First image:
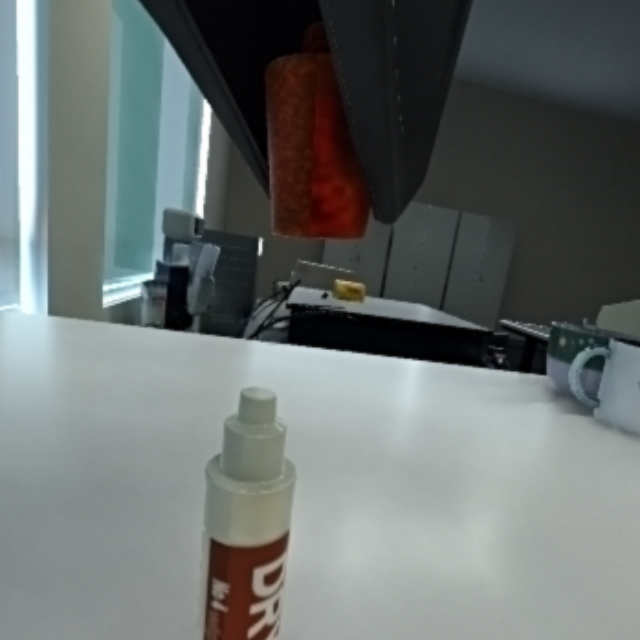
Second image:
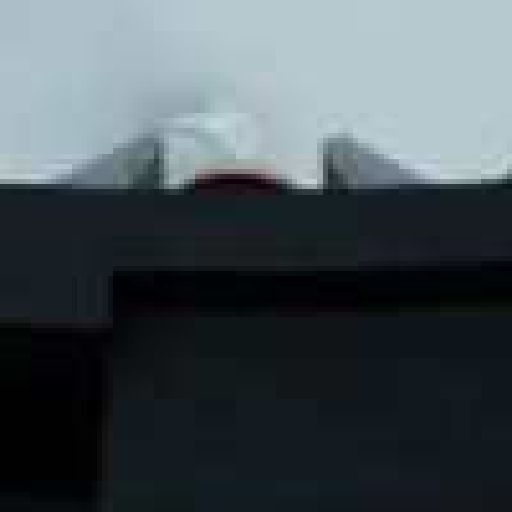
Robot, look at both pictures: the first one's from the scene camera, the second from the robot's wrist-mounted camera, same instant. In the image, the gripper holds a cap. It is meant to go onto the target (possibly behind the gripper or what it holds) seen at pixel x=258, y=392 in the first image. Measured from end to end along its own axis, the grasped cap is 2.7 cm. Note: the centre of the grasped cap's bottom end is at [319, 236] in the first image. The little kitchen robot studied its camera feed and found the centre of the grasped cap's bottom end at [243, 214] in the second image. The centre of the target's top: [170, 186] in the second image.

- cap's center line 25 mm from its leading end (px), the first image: [322, 50]
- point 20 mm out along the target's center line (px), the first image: [270, 284]
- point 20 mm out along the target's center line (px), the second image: [160, 198]
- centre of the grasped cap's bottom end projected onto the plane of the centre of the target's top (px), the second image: [246, 193]
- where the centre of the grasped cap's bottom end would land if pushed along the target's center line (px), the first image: [296, 410]
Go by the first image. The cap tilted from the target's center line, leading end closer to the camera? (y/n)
no
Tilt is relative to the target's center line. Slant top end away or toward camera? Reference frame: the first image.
away
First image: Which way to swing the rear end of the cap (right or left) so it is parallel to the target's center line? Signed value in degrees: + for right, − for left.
7
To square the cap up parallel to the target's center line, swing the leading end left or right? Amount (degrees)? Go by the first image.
left, 7 deg
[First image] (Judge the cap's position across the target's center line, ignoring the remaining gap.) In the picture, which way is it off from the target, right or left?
right
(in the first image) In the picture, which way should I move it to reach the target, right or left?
left
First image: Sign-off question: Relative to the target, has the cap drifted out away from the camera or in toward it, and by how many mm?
In toward the camera, 7 mm
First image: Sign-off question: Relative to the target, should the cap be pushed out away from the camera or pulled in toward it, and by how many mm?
Out away from the camera, 7 mm
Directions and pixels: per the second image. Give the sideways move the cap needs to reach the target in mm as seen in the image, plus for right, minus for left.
-10 mm
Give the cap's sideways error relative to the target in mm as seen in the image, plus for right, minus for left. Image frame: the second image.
+10 mm
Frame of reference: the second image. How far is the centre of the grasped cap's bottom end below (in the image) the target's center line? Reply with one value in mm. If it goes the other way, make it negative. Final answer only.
1
